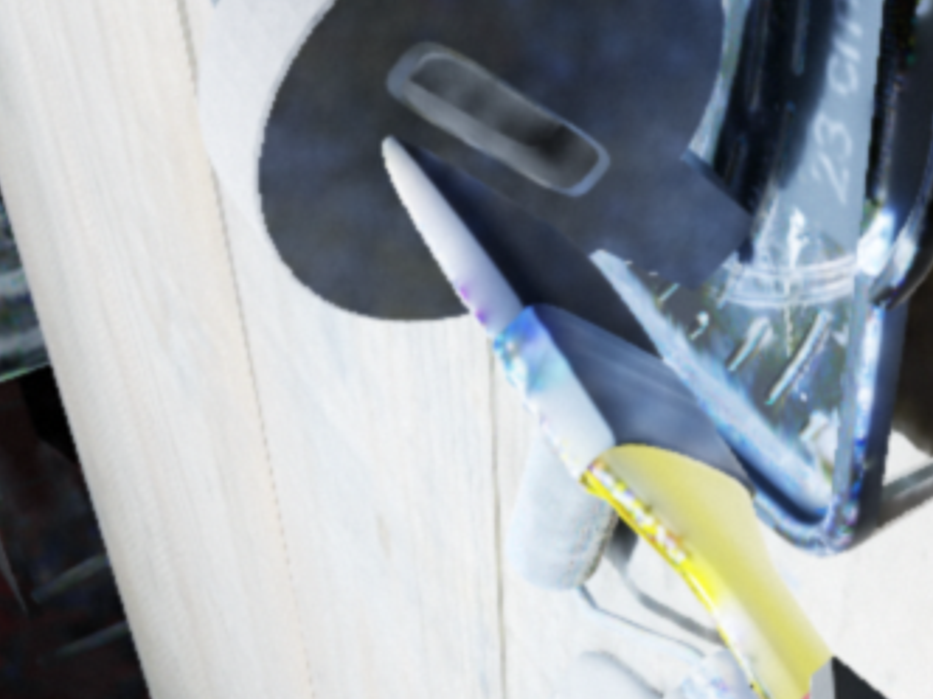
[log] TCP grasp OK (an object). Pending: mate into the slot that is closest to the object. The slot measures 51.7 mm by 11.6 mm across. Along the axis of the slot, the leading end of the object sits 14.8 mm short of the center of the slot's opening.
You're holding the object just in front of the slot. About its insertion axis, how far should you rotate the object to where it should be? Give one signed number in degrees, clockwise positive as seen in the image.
-1.6°

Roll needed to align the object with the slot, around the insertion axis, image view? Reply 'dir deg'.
ccw 1.6

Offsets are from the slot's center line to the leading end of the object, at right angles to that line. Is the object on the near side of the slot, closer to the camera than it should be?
Yes

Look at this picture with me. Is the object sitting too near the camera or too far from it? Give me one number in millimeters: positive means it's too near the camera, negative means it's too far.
+8.6 mm

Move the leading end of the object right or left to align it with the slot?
Right
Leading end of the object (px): (479,193)
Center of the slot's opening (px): (507,125)
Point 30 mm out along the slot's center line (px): (596,235)
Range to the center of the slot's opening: 29.6 cm
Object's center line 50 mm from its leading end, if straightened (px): (637,395)
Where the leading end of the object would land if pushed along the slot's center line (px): (436,139)
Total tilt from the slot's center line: 3.7°
